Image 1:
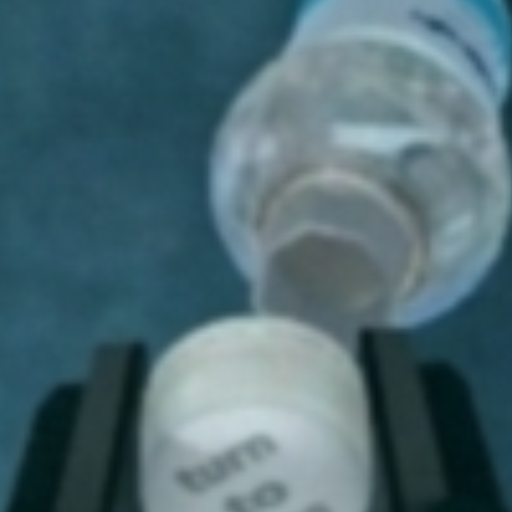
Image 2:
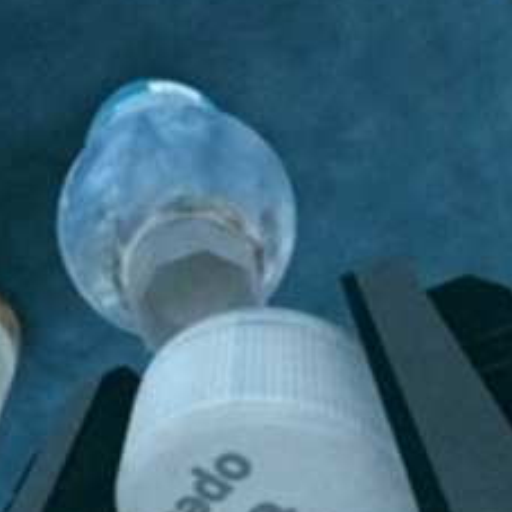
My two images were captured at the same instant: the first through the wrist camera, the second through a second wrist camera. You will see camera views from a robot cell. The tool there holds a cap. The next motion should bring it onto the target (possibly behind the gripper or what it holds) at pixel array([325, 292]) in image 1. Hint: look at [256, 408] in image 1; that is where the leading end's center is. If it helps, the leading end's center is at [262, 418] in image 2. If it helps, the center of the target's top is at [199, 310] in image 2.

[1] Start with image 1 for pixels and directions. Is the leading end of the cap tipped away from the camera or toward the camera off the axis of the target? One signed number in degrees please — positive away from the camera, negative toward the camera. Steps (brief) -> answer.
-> Leading end at [256, 408]
10 mm back along its center line: [256, 460]
If it were straight, that would be at [239, 452]
The difference has a component of 2.7 px away from the camera
At about 6.52 px/mm, that's 2.7 / 6.52 = 0.4 mm
Its rear end leans asin(0.4 / 10) = 2° that way, so its leading end points toward the camera
Answer: -2

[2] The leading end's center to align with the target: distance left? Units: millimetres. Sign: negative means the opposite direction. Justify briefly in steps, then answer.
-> Leading end at [256, 408], target at [325, 292]
Gap along the axis ≈ 34.1 mm
Pushed straight on, it lands at [299, 289]
Its miss has a component of 24.9 px left
Scale that way ≈ 6.08 px/mm
Offset = 24.9 / 6.08 = 4.1 mm
Answer: -4.1

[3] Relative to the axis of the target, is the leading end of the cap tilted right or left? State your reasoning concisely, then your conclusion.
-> Leading end at [256, 408]
10 mm back along its center line: [256, 460]
If it were straight, that would be at [239, 452]
The difference has a component of 17.8 px right
At about 7.71 px/mm, that's 17.8 / 7.71 = 2.3 mm
Its rear end leans asin(2.3 / 10) = 13° that way, so its leading end points left
Answer: Left

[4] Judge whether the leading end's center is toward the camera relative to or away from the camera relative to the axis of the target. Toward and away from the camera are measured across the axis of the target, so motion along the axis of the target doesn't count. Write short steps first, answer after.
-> Image 1: leading end at [256, 408], target at [325, 292]
Image 2: leading end at [262, 418], target at [199, 310]
Let g be the gap along the axis, d the offset away from image 1's camera, and s the offset to the right in image 1
s ≈ -4.1 mm
In image 1 it looks 17.9 mm out along the axis: 0.49 g + 0.87 d + 0.02 s = 17.9
In image 2 it looks 15.0 mm out along the axis: 0.46 g - 0.88 d - 0.06 s = 15.0
Solving: g = 34.5 mm, d = 1.3 mm
Answer: Away
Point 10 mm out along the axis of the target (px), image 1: [315, 322]
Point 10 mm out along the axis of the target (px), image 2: [206, 337]
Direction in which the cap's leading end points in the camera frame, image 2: [0.13, -0.48, 0.87]
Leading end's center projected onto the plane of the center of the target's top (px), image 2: [220, 299]
